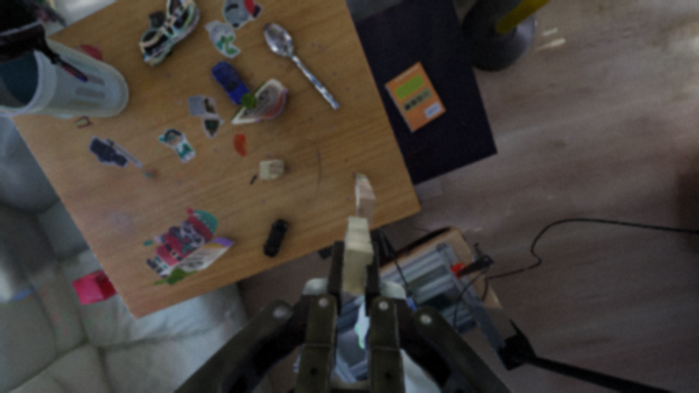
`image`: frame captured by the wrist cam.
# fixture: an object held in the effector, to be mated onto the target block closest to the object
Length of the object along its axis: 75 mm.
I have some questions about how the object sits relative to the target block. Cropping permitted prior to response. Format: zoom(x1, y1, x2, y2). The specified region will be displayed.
zoom(270, 190, 410, 330)
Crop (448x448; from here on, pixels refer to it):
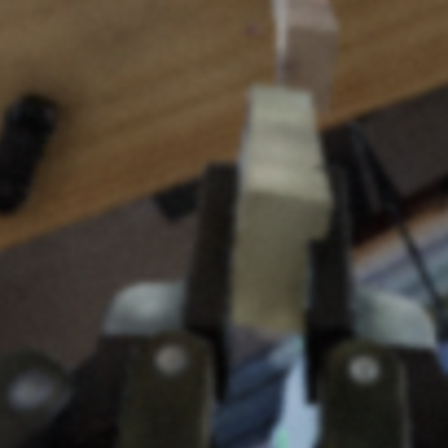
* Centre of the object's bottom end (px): (272, 133)
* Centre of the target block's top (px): (308, 71)
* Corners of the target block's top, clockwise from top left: (285, 25), (340, 30), (329, 116), (276, 110)
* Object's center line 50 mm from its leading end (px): (273, 209)
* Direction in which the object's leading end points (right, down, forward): [0.02, -0.17, 0.99]
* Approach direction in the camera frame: [0.03, -0.19, 0.98]
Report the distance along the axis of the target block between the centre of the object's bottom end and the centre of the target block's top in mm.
Can't tell exactly when looking along the axis: about 5 to 30 mm. A side view would settle it.
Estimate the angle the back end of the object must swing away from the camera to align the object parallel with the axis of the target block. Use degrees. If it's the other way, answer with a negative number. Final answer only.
0.9
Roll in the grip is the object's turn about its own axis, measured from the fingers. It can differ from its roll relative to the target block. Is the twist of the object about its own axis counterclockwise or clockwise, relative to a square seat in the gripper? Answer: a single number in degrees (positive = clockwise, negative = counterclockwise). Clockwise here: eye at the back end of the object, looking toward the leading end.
6.9
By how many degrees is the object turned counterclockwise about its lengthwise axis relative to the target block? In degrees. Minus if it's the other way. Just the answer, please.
-3.2
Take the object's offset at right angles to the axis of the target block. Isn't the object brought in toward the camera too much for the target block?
No
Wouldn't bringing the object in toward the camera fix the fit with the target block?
Yes
